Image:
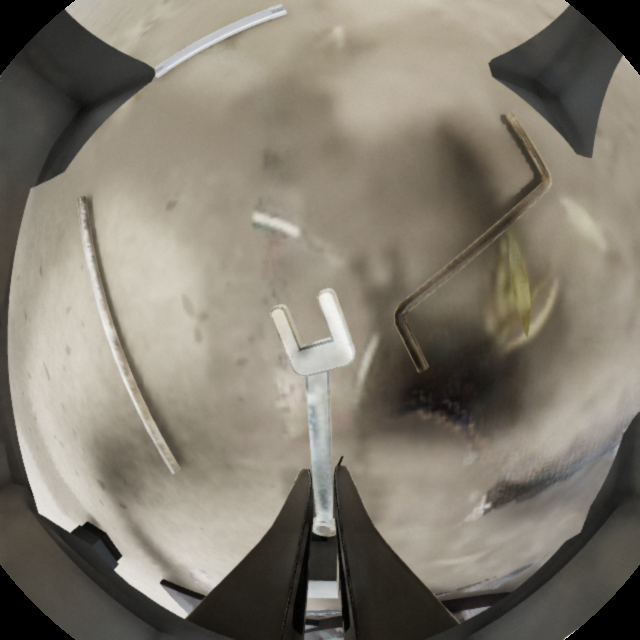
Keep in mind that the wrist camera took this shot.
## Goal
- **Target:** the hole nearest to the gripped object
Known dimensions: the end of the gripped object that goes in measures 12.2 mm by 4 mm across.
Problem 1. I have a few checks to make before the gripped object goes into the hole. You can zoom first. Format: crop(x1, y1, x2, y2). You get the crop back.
crop(280, 460, 380, 560)
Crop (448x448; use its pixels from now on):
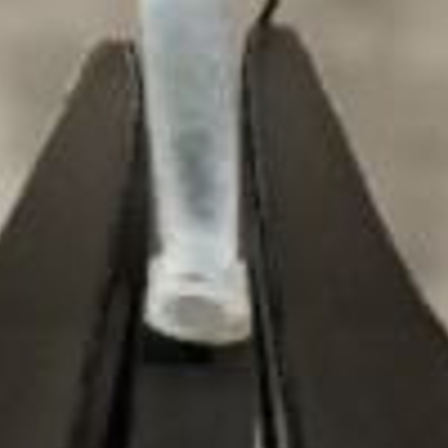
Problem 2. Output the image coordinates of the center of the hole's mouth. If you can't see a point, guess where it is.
(148, 344)
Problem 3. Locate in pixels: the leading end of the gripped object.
(202, 327)
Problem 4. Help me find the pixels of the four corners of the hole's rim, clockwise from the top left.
(87, 321), (213, 325), (211, 365), (82, 361)
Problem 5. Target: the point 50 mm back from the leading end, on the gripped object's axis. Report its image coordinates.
(184, 6)
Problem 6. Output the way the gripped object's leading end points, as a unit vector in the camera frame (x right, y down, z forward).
[0.04, 0.96, 0.26]
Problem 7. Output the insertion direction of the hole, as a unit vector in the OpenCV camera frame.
[0.07, 0.95, 0.31]
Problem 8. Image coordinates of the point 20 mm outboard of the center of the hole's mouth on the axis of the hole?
(129, 254)
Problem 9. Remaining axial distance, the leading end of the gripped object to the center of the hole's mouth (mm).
3.7 mm
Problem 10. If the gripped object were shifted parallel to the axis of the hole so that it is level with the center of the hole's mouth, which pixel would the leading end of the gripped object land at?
(204, 341)
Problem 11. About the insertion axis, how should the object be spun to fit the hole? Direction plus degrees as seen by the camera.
CCW 7°
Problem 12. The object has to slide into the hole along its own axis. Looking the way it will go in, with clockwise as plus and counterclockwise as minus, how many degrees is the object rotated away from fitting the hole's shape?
+7°
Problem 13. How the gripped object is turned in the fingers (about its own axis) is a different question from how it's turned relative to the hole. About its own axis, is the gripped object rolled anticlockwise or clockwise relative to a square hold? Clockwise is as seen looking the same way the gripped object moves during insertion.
clockwise
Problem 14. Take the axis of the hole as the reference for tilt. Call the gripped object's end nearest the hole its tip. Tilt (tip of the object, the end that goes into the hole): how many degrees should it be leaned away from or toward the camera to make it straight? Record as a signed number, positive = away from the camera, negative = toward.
3°
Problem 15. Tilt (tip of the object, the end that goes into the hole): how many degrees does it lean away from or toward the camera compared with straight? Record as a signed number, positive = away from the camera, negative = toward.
-3°
